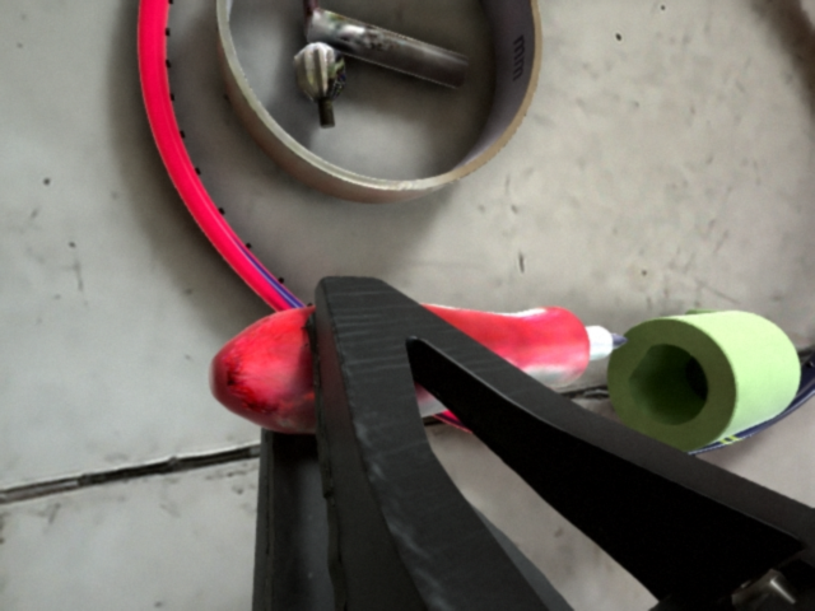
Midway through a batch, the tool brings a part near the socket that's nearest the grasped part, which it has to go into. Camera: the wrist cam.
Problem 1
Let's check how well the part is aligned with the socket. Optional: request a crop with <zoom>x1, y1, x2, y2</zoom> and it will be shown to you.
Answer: <zoom>445, 140, 815, 510</zoom>
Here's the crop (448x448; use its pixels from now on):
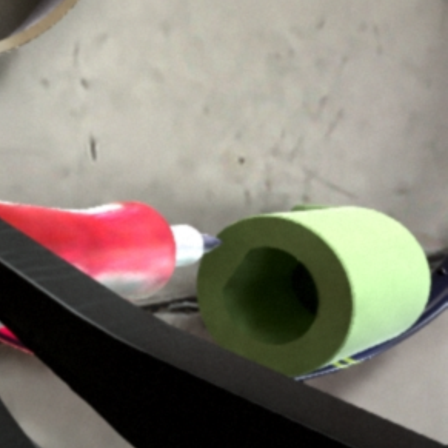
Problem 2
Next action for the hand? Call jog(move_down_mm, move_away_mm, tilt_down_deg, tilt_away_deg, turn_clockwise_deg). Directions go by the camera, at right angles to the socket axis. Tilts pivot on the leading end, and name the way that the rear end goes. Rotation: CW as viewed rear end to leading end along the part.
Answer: jog(13.0, -1.3, 1, 0, 0)
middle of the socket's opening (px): (268, 295)
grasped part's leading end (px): (224, 241)
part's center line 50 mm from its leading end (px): (69, 255)
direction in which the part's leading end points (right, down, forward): [0.76, -0.01, 0.65]
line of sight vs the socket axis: 27.5°
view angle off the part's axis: 29.4°
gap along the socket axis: 10.1 mm
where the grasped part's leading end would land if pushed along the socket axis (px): (247, 238)
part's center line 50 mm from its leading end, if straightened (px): (69, 261)
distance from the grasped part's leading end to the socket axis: 13.0 mm
